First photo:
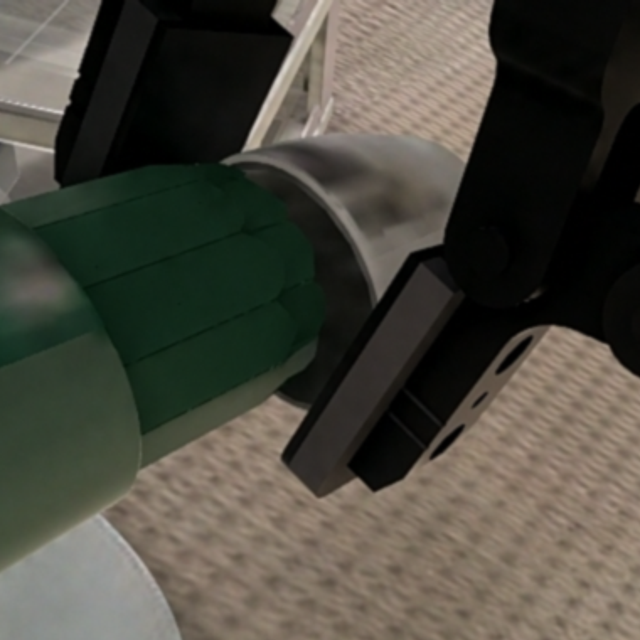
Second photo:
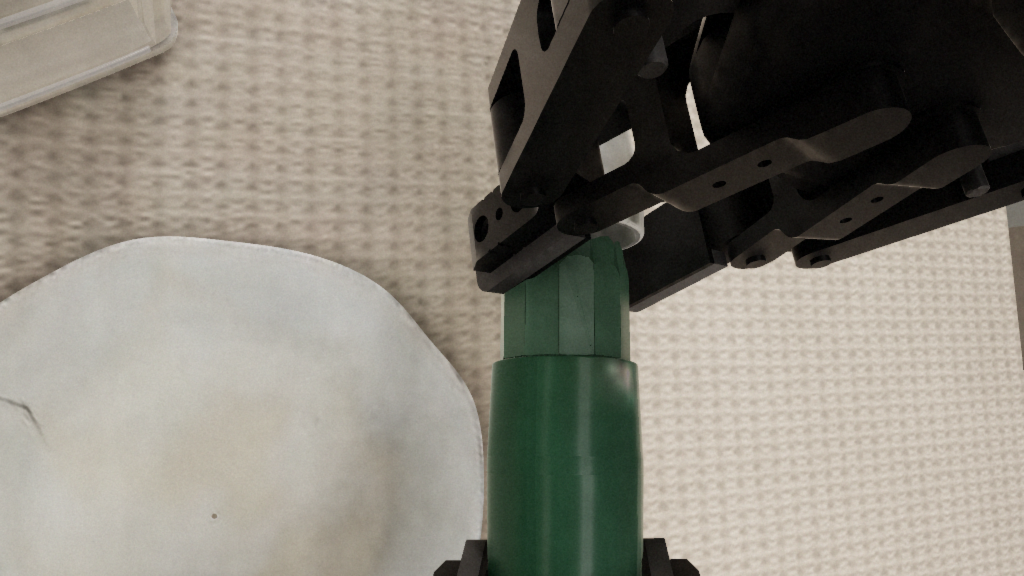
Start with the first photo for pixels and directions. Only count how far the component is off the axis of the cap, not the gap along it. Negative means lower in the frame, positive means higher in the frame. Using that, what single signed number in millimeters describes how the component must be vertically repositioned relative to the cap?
-4 mm
